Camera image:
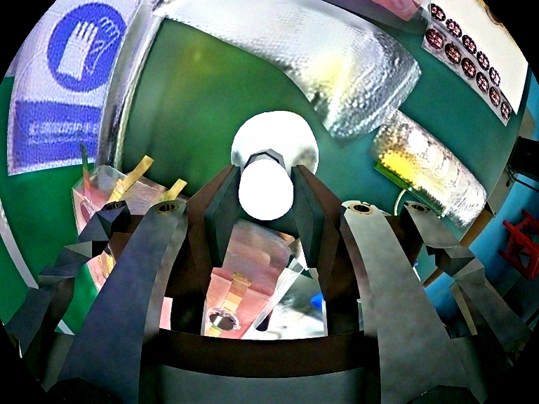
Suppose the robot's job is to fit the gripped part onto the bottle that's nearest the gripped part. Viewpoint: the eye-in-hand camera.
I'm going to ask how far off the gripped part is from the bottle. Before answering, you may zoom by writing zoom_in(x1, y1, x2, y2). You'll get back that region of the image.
zoom_in(230, 140, 330, 240)
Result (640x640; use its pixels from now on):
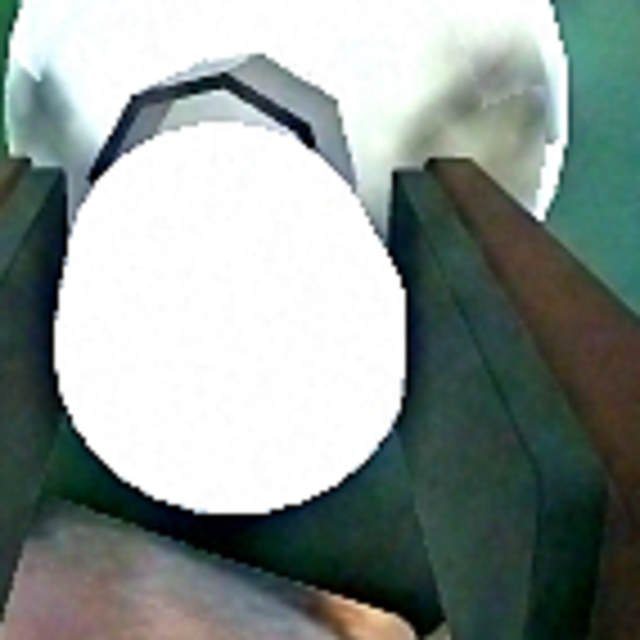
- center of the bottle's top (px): [207, 198]
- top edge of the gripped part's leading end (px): [221, 122]
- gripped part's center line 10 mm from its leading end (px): [222, 314]
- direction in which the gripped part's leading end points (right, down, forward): [-0.02, -0.39, 0.92]
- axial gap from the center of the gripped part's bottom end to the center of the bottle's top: 4.6 mm
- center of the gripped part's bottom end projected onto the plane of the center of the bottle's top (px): [233, 263]
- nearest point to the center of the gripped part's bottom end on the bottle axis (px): [194, 210]
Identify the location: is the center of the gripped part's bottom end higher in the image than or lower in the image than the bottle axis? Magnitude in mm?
6.1 mm lower
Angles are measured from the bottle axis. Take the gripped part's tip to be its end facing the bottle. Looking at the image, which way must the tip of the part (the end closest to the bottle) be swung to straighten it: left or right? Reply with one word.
right
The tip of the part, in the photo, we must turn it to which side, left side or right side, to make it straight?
right
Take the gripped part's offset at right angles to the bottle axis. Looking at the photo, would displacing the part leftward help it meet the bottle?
Yes
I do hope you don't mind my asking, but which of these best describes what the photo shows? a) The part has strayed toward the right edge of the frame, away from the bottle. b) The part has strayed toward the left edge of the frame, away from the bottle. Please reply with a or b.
a
